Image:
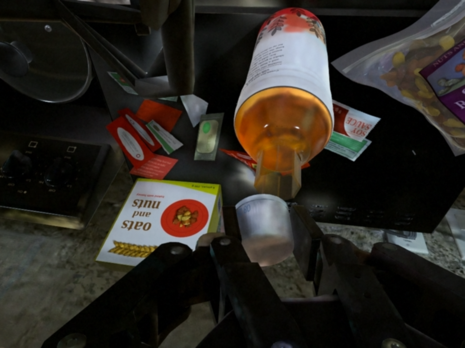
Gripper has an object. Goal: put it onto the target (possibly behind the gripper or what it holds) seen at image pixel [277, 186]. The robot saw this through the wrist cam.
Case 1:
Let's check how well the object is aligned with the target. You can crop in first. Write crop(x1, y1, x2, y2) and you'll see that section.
crop(200, 120, 340, 260)
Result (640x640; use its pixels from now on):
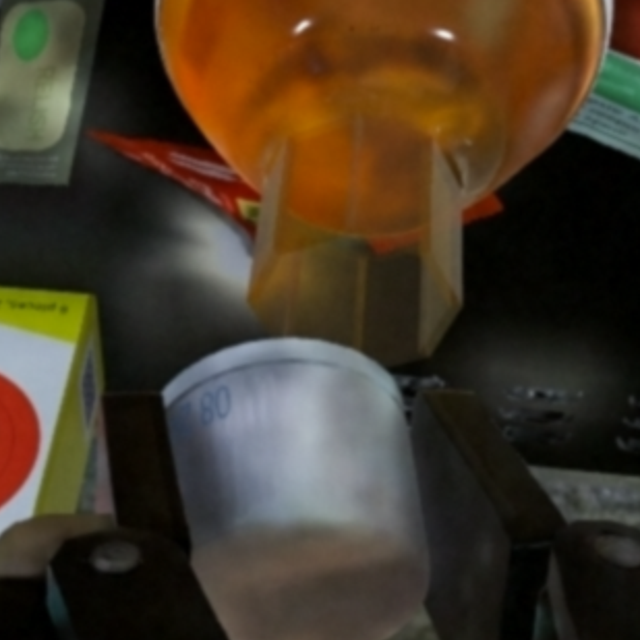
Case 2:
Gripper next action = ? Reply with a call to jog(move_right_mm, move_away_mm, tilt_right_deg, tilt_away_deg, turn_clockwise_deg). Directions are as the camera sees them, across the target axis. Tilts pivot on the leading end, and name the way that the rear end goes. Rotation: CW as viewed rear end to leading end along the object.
jog(8.0, -9.4, -10, 1, 0)
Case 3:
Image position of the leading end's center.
(275, 426)
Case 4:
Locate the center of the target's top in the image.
(352, 305)
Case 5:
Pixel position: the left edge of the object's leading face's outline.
(147, 430)
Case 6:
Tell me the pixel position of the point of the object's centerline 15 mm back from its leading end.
(288, 528)
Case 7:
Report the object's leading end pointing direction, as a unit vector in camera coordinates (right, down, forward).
[-0.03, -0.68, 0.74]
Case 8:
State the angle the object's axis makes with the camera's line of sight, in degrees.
50°
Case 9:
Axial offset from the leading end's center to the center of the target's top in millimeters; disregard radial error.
12.0 mm
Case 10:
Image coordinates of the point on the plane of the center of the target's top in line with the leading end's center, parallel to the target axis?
(283, 351)
